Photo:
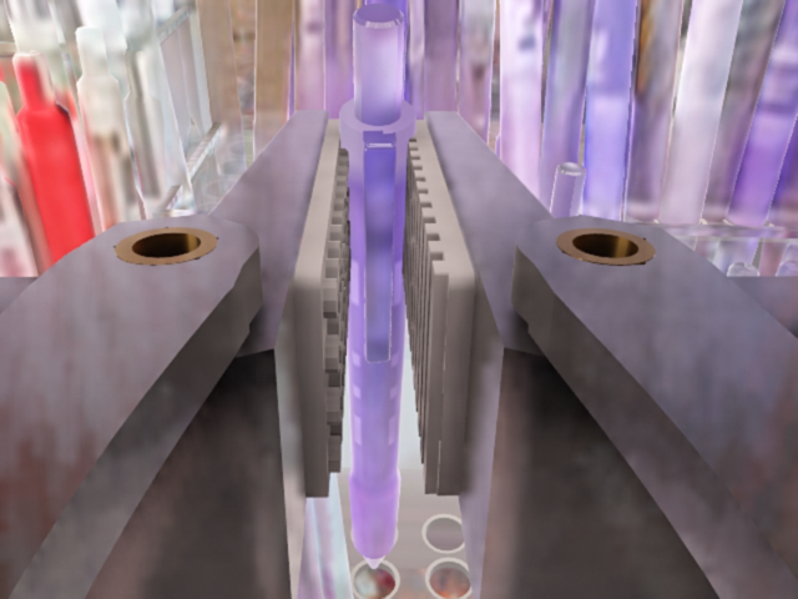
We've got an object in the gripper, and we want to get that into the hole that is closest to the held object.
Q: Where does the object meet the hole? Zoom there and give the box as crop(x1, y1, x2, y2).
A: crop(280, 419, 460, 599)
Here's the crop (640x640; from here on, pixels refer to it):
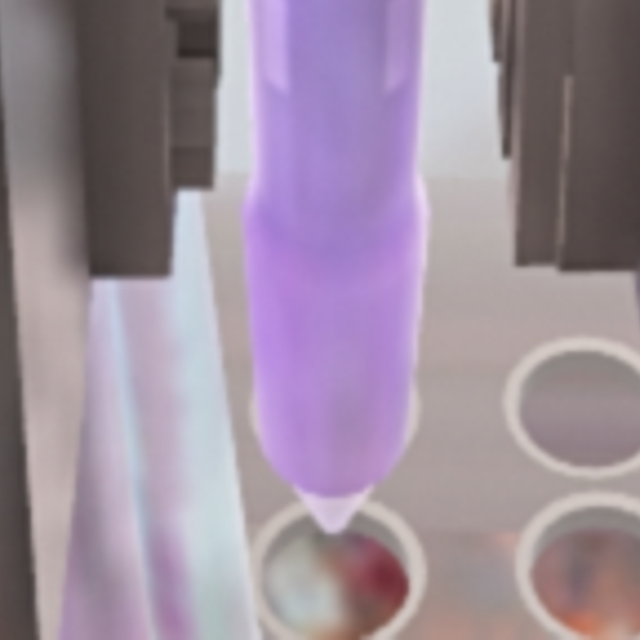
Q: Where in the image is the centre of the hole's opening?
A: (335, 572)
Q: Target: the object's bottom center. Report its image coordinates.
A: (332, 525)
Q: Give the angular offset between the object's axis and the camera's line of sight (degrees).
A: 24°
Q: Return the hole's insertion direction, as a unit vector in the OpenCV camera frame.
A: [-0.02, 0.83, 0.56]
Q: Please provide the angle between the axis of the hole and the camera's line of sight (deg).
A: 34°
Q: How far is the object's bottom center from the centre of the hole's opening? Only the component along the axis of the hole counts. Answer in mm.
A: 10 mm
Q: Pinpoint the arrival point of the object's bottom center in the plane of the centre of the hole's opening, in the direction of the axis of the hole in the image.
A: (332, 609)
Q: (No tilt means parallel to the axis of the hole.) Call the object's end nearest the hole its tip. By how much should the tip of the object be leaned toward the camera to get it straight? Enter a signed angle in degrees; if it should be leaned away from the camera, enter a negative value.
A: 11°
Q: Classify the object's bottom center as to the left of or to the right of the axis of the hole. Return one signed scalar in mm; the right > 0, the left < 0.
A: 0
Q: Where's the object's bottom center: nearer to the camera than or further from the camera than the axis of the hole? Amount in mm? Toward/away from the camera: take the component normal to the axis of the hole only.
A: Nearer, 3 mm
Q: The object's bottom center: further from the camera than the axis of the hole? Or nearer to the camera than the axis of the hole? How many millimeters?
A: Nearer, 3 mm
